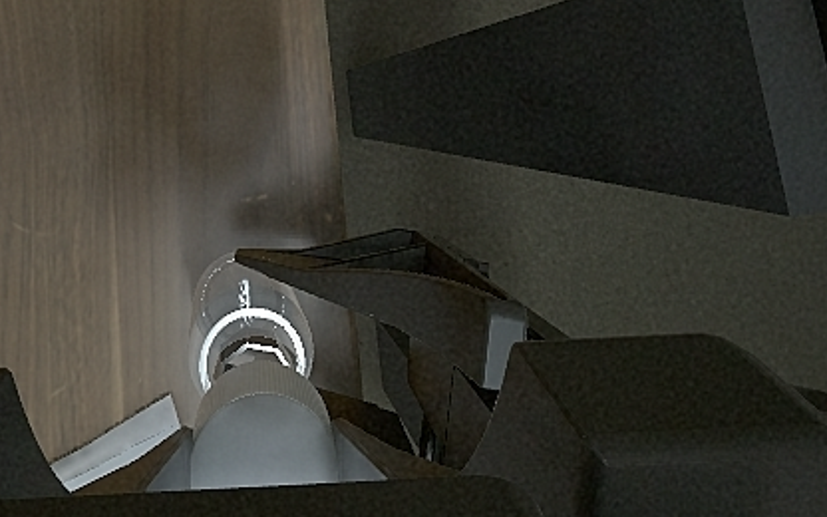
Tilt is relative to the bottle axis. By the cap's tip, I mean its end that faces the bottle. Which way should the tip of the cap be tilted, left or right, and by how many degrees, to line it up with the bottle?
Left, 3 degrees
